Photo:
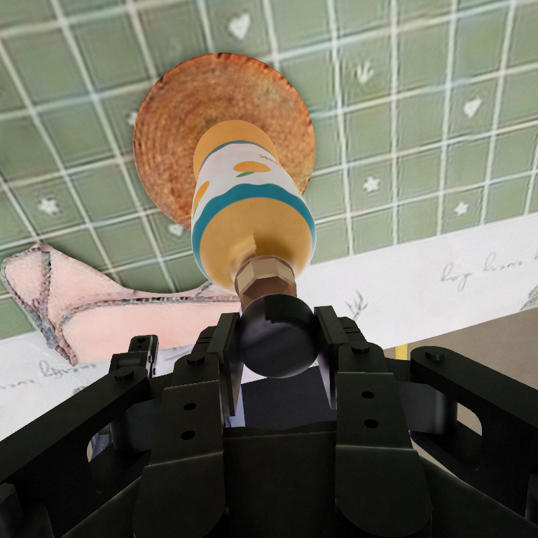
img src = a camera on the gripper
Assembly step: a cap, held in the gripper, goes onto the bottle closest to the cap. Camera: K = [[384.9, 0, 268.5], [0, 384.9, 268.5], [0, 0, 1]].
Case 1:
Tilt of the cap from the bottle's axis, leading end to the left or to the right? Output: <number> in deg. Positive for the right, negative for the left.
+6
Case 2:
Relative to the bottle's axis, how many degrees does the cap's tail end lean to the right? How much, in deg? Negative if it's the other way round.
-6
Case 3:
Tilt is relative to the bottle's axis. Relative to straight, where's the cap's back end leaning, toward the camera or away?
It's leaning toward the camera.
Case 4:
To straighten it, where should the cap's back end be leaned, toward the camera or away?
It should be leaned away from the camera.
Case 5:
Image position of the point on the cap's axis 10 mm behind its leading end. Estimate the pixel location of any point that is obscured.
(278, 338)
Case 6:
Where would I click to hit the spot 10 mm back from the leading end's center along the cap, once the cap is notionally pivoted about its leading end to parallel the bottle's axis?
(281, 338)
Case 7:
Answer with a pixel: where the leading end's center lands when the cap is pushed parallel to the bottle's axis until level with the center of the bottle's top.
(275, 312)
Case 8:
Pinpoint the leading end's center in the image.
(277, 321)
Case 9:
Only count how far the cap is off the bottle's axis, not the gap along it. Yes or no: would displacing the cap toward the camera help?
Yes
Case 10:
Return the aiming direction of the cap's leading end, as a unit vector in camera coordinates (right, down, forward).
[-0.03, -0.52, 0.85]
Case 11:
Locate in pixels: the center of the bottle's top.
(268, 298)
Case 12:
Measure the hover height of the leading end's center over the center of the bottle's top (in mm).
5
